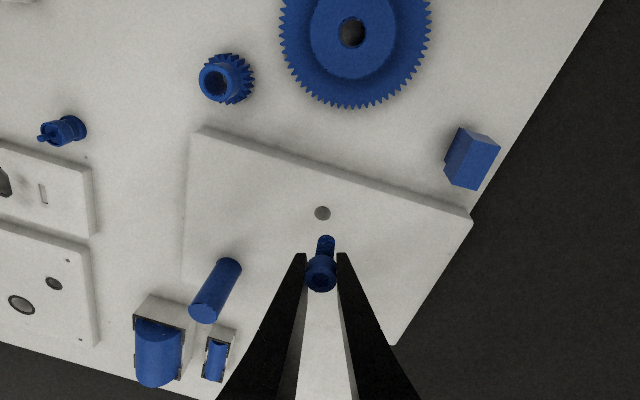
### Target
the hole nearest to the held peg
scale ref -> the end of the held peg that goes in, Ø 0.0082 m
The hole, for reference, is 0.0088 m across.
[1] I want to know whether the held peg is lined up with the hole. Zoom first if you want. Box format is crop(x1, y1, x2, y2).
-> crop(290, 170, 400, 280)
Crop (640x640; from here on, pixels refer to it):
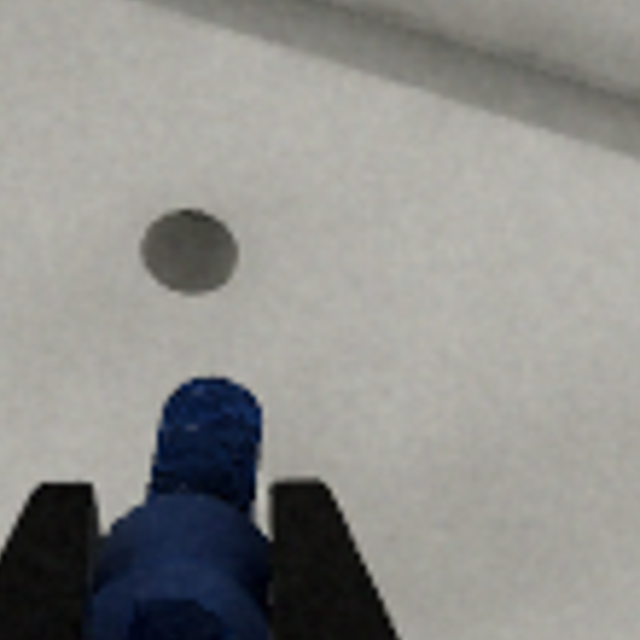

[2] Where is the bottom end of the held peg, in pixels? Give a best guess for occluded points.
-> (212,415)

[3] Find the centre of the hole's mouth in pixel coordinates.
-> (189,253)

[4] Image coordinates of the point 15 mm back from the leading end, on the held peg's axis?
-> (196,520)

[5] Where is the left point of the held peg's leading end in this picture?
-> (162,405)

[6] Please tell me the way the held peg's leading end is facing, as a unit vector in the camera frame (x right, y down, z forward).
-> [0.10, -0.39, 0.92]

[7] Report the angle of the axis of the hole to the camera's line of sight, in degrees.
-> 31

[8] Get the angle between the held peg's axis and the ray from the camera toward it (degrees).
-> 31

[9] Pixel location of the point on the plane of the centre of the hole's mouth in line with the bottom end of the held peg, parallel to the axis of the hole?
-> (239,263)

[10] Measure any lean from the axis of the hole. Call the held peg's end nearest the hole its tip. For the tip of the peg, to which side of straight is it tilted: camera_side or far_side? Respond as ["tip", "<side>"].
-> ["tip", "far_side"]
